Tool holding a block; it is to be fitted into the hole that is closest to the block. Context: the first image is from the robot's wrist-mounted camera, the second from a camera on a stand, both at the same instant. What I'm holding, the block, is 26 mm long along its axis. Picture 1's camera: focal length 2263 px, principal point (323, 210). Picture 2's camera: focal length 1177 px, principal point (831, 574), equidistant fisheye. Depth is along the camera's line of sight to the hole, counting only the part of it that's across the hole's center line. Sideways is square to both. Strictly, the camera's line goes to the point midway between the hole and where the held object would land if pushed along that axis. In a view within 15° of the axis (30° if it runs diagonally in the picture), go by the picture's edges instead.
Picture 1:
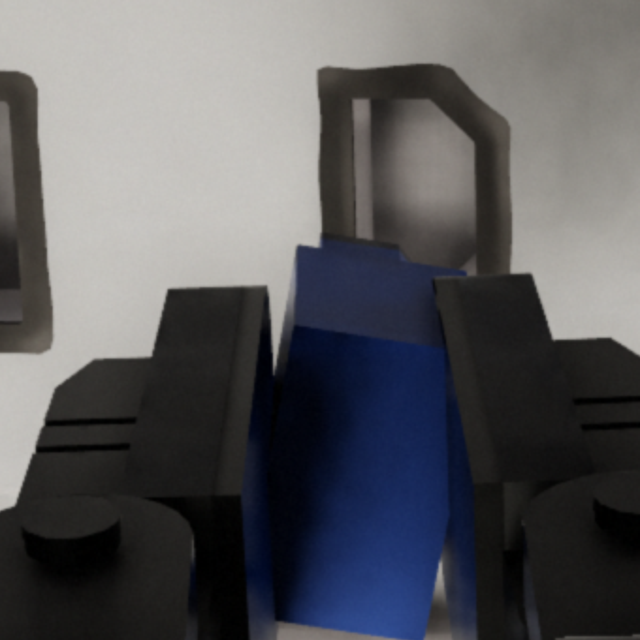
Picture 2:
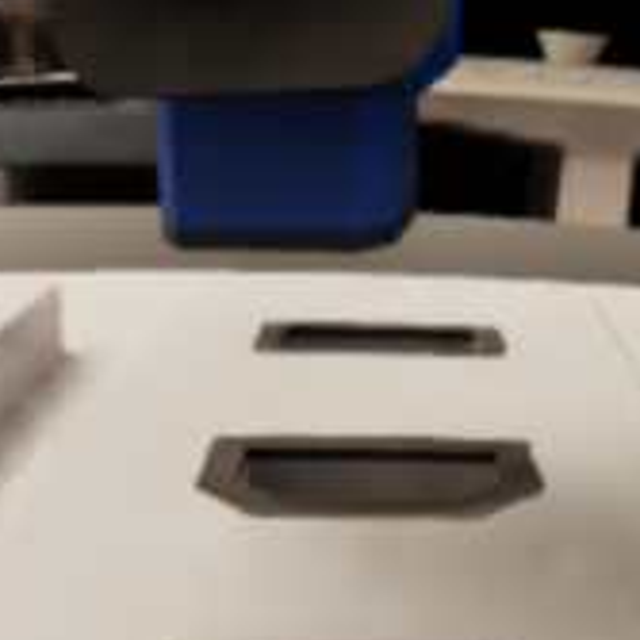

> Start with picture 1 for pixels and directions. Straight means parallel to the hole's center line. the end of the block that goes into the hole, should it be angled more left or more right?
right

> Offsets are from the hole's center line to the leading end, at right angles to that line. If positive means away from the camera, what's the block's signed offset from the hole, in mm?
+7 mm
